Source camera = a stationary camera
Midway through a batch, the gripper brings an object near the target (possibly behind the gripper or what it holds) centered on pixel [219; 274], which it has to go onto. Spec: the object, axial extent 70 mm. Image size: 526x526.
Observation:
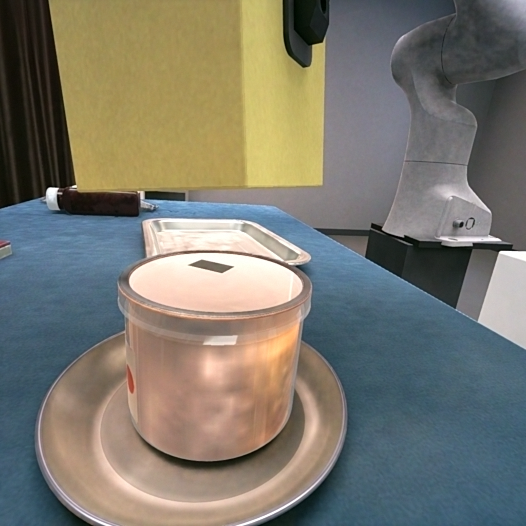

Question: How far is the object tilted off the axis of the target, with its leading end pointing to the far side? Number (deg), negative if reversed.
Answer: -5
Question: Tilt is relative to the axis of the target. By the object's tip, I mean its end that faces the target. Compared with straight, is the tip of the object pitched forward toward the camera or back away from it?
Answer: The tip is pitched forward toward the camera.
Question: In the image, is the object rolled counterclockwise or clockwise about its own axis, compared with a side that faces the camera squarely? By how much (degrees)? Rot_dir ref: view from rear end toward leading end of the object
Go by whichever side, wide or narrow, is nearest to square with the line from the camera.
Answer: clockwise, 35 degrees
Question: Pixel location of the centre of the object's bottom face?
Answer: [214, 189]
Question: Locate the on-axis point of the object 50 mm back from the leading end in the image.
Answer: [206, 48]
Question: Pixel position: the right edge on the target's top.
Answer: [309, 277]
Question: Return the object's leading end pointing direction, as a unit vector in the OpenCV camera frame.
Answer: [0.02, 0.97, 0.23]
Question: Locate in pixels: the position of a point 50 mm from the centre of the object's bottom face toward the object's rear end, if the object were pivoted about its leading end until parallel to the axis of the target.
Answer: [219, 45]
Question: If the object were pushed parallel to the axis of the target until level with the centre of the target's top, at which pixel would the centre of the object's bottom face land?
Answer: [211, 276]
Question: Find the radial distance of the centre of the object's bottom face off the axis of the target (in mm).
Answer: 4.7 mm
